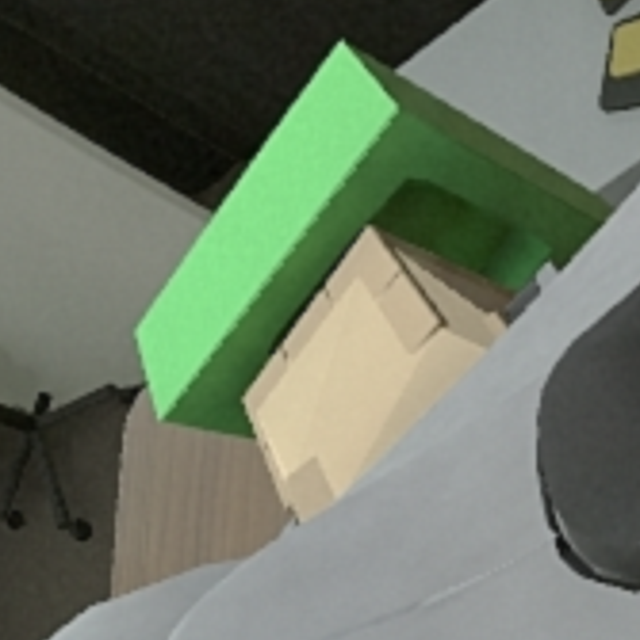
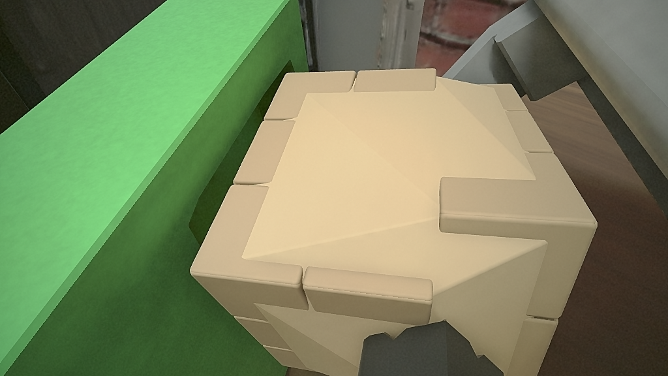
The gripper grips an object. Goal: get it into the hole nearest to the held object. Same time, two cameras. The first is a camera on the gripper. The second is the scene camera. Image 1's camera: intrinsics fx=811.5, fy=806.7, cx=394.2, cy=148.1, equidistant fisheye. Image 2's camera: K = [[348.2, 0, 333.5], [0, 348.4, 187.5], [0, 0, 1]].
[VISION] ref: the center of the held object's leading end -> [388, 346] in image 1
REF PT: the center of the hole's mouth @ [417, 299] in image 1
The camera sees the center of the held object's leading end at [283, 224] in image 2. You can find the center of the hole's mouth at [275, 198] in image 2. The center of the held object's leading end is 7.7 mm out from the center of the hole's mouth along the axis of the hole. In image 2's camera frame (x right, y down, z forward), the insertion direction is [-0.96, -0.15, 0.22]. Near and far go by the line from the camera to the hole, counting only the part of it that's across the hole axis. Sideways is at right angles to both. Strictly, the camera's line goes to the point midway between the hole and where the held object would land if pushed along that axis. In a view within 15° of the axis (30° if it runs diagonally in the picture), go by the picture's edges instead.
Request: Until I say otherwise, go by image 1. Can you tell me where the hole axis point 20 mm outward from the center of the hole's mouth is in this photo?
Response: [452, 353]

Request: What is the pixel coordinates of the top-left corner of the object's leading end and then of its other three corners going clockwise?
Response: [368, 222], [524, 294], [404, 441], [240, 398]

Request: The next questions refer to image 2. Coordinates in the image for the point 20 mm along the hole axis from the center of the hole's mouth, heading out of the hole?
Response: [340, 210]

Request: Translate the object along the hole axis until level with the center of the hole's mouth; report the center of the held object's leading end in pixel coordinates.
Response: [256, 219]

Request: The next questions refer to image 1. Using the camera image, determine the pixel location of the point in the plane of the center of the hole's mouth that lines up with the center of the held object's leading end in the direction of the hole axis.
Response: [376, 326]

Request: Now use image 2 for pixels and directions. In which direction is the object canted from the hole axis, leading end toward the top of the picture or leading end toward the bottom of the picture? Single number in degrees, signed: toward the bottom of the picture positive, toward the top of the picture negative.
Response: 6

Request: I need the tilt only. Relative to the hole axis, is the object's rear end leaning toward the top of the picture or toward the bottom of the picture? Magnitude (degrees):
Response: up, 6°

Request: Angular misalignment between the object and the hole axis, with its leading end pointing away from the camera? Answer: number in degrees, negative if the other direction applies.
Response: 2

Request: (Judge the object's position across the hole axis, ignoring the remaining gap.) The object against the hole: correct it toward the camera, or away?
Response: away

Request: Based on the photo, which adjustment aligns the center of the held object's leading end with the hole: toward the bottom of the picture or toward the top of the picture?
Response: up

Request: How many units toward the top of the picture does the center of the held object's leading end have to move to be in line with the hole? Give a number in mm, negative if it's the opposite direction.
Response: 6.6
